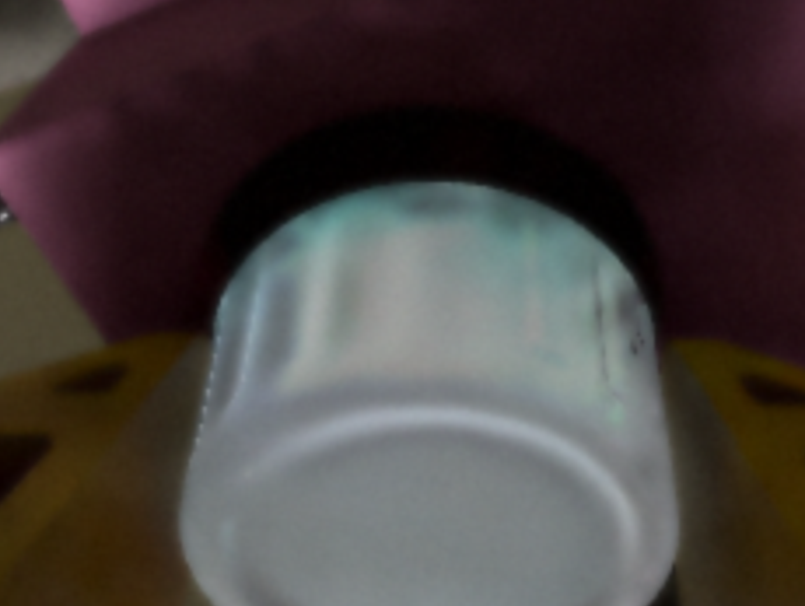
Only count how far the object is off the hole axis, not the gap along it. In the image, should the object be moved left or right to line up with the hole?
Left

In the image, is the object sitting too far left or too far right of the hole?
Right

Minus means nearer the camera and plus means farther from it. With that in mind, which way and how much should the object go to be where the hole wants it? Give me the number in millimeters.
-3.3 mm

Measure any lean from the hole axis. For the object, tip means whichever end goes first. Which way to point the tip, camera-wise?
Away from the camera.

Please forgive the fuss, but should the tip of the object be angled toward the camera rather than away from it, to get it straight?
No
